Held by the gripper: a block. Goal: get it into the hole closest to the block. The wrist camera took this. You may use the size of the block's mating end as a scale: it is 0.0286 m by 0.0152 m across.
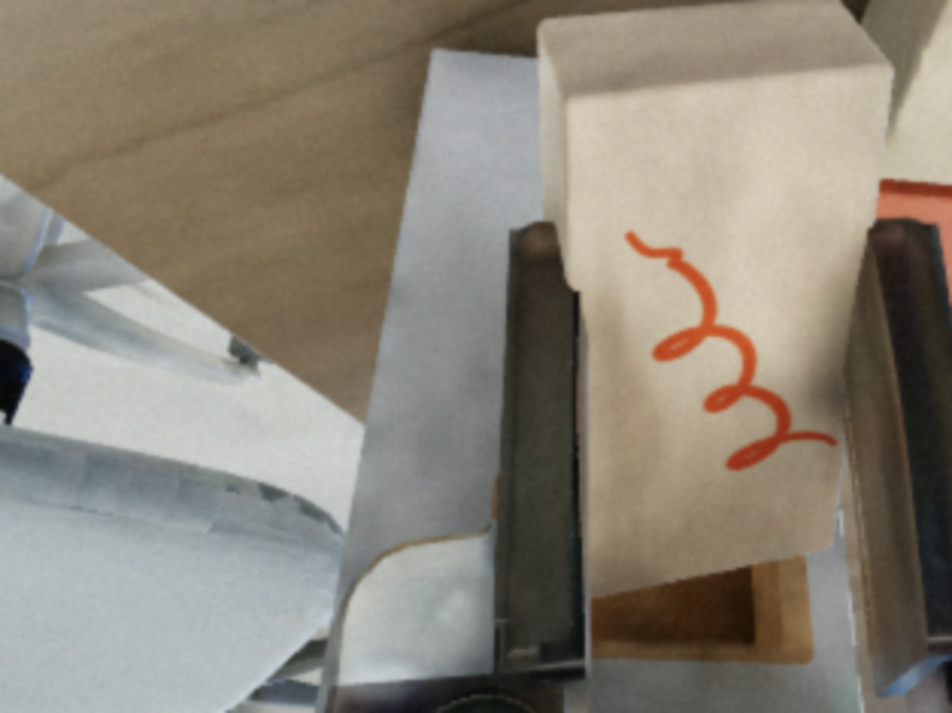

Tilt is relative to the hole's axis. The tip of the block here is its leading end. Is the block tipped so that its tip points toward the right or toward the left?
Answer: Its tip points toward the right.
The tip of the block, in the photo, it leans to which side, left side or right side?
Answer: right
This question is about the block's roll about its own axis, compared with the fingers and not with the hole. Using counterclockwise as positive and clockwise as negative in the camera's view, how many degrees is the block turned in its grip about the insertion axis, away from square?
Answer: +11°
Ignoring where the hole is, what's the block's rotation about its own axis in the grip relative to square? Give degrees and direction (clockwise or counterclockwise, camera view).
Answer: 11° counterclockwise
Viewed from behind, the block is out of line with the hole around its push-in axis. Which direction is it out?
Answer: Counterclockwise
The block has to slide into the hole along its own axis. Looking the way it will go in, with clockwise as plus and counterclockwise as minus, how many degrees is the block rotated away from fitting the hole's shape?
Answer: -12°
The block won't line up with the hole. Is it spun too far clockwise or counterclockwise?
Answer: It's spun 12° too far counterclockwise.
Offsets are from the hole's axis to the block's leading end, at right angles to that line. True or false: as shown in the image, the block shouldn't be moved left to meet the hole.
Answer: False
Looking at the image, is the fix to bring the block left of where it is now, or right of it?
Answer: The fix is to bring it left.
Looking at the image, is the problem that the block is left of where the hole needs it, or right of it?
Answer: It's right of it.
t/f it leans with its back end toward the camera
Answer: false
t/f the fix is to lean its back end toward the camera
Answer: true
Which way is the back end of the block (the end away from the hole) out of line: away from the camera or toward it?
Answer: Away from the camera
